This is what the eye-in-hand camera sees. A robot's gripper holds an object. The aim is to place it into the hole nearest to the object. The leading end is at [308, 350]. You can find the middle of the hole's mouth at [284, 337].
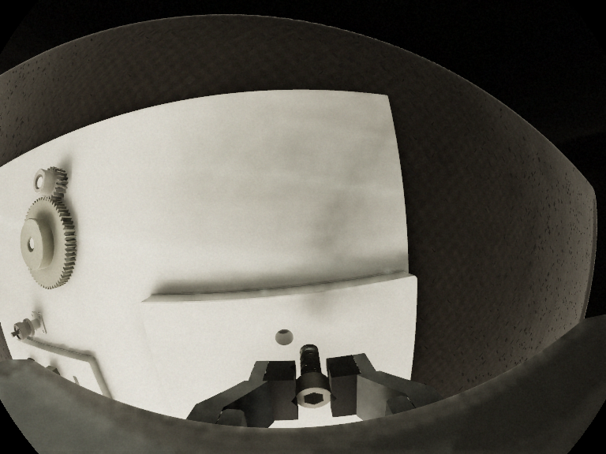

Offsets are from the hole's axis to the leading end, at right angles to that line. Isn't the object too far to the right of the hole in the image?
Yes

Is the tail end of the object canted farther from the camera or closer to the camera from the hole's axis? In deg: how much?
Farther, 9°

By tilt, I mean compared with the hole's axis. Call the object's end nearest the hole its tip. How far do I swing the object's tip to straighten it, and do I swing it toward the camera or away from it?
9°, away from the camera

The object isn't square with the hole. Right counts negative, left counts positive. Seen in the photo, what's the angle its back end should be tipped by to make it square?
-7°
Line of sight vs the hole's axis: 27°
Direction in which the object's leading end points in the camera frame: [-0.04, -0.18, 0.98]
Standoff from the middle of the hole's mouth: 16 mm
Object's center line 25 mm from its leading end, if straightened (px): [320, 382]
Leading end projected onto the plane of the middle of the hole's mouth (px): [303, 334]
